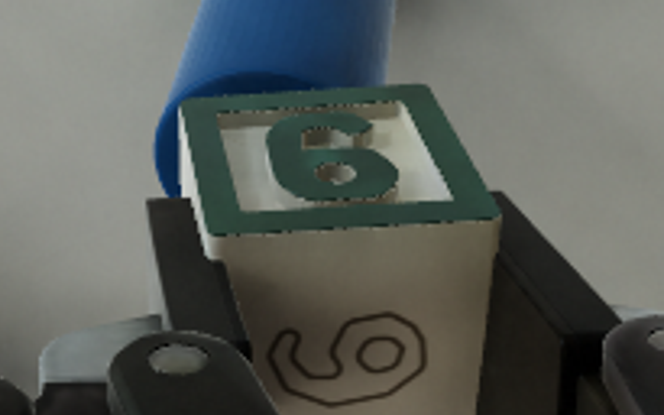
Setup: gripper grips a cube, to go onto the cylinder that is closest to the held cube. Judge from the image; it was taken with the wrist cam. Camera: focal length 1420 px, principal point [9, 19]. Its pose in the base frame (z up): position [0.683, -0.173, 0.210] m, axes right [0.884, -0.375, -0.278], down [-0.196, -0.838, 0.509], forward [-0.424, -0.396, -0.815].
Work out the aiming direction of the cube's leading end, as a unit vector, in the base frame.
[-0.30, -0.02, -0.95]

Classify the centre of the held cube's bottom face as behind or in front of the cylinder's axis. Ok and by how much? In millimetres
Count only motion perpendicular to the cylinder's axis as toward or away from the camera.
In front, 2.2 mm

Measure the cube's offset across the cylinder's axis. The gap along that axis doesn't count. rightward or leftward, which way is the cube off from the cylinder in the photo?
rightward

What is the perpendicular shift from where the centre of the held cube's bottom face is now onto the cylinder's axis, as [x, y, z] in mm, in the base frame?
[-6.0, 0.5, 0.0]

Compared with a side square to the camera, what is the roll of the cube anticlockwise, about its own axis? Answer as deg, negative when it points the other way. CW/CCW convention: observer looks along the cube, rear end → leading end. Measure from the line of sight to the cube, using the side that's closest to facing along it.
-17

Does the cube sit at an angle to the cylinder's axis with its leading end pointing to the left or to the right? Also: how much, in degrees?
Left, 15°

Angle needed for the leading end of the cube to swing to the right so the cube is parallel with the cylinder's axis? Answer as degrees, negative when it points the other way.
15

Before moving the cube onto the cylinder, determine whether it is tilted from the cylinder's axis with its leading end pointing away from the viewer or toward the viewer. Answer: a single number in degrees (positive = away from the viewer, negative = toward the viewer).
9

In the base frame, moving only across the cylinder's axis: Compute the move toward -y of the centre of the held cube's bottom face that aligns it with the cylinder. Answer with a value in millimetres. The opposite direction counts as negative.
-0.5
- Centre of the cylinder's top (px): [260, 166]
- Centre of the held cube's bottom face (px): [300, 198]
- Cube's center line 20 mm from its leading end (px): [332, 293]
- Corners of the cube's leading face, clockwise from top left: [176, 97], [426, 82], [415, 293], [182, 306]
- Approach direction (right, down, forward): [0.28, -0.51, 0.81]
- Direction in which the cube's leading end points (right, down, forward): [0.00, -0.41, 0.91]
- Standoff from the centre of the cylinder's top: 7.5 mm
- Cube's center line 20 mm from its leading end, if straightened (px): [280, 308]
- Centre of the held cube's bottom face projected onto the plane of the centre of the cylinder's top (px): [306, 162]
